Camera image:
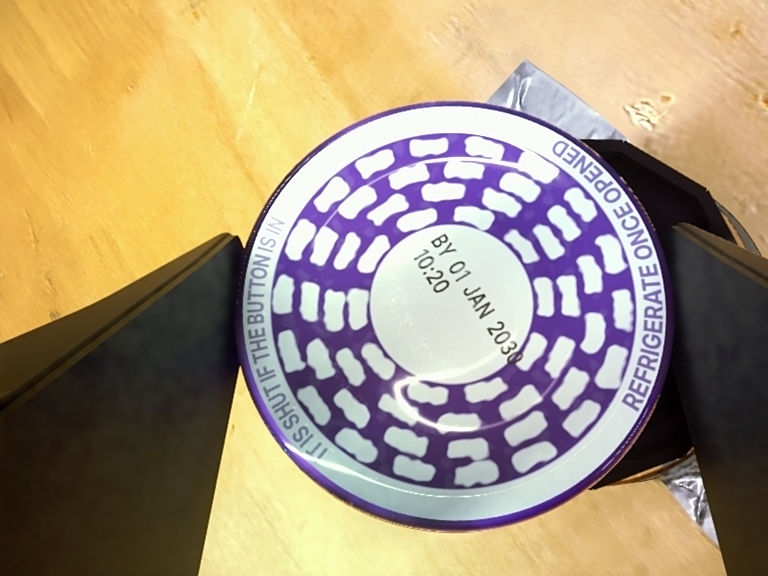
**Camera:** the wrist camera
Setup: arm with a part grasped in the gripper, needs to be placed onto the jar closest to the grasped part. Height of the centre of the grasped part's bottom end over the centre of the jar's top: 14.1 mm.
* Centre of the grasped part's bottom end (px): [449, 311]
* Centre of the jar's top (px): [560, 308]
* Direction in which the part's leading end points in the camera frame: [0.05, 0.22, 0.98]
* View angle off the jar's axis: 6°
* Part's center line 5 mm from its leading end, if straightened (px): [441, 310]
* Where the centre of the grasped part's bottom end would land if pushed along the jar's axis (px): [469, 314]
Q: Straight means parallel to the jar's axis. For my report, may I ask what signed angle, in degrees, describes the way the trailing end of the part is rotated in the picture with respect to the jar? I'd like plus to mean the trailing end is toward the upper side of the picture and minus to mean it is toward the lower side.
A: +9°
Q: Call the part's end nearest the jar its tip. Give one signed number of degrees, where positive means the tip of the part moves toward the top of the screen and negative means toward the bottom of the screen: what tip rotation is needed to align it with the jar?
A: 9
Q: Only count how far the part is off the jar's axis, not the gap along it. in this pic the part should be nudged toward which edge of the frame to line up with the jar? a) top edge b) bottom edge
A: a
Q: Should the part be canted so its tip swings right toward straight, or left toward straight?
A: Right
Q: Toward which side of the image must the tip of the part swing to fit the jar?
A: Right
